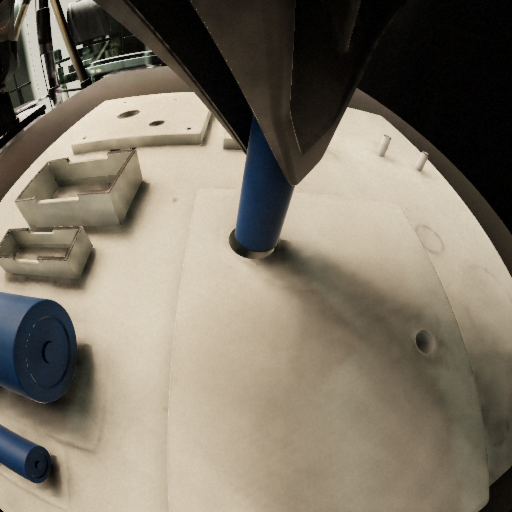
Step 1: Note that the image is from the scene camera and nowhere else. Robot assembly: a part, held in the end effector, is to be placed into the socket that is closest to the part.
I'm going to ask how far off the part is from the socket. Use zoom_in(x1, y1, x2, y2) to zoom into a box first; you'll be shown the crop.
zoom_in(170, 130, 360, 320)
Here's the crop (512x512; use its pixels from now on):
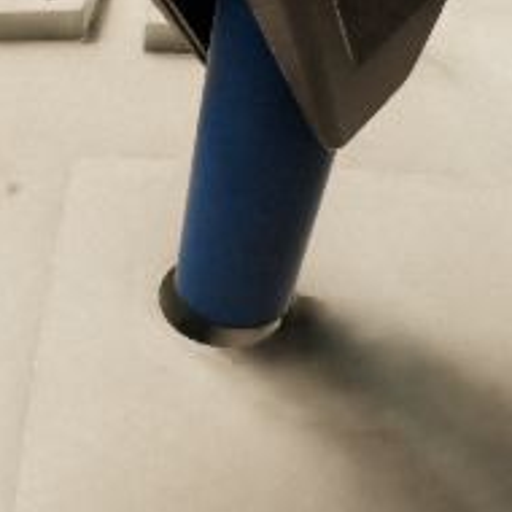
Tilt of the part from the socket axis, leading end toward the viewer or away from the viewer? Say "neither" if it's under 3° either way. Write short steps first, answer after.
Leading end at [232, 289]
30 mm back along its center line: [279, 83]
If it were straight, that would be at [260, 91]
The difference has a component of 11.2 px away from the viewer
At about 4.67 px/mm, that's 11.2 / 4.67 = 2.4 mm
Its tail end leans asin(2.4 / 30) = 5° that way, so its leading end points toward the viewer
=> toward
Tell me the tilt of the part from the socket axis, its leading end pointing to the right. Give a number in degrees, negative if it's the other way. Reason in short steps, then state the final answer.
Leading end at [232, 289]
30 mm back along its center line: [279, 83]
If it were straight, that would be at [260, 91]
The difference has a component of 17.6 px to the right
At about 9.72 px/mm, that's 17.6 / 9.72 = 1.8 mm
Its tail end leans asin(1.8 / 30) = 3° that way, so its leading end points to the left
=> -3
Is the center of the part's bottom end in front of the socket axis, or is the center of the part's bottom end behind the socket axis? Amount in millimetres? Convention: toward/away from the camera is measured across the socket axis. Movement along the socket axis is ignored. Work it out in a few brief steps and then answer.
Leading end at [232, 289], socket at [222, 296]
Gap along the axis ≈ 2.7 mm
Pushed straight in, it lands at [230, 302]
Its miss has a component of 5.1 px toward the viewer
Scale that way ≈ 5.49 px/mm
Offset = 5.1 / 5.49 = 0.9 mm
=> 0.9 mm in front
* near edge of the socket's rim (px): [215, 346]
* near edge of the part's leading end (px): [227, 331]
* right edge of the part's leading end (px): [290, 299]
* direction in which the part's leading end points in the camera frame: [-0.16, 0.67, 0.73]
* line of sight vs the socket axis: 42°
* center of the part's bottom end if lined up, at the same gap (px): [224, 282]
